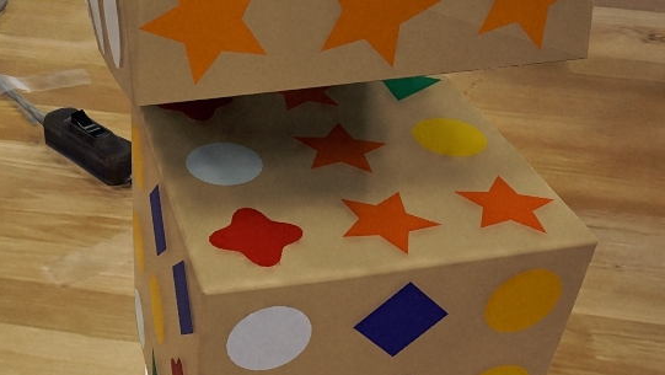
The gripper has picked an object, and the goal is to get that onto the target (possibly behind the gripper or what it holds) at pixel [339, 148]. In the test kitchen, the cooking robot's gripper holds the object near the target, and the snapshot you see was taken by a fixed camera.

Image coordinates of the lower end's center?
(303, 55)
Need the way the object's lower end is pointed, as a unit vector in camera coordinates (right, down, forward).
[0.07, 0.93, 0.36]
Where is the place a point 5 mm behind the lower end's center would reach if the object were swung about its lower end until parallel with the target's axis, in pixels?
(306, 22)
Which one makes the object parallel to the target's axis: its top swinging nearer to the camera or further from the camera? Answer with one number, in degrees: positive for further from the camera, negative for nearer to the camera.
-17
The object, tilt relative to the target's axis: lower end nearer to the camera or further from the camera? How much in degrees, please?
Nearer, 17°
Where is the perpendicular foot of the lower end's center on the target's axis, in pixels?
(352, 60)
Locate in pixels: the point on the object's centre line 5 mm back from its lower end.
(302, 19)
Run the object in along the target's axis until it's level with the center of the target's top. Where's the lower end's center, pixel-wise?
(293, 142)
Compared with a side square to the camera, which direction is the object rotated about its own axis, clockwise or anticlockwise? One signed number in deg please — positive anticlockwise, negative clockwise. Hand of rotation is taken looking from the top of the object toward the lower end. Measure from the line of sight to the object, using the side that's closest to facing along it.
17
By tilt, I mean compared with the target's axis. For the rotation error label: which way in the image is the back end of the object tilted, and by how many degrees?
Left, 9°
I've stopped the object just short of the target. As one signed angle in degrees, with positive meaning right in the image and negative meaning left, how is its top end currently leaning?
-9°
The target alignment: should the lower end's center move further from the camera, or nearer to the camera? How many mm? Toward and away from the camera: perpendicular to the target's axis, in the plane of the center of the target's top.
0 mm
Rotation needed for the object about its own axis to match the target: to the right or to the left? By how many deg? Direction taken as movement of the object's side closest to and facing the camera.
Right, 1°
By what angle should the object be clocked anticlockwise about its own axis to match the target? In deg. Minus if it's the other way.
1
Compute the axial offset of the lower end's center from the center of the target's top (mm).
15 mm
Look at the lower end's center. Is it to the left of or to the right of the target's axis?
Left
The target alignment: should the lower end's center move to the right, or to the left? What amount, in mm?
Right, 7 mm
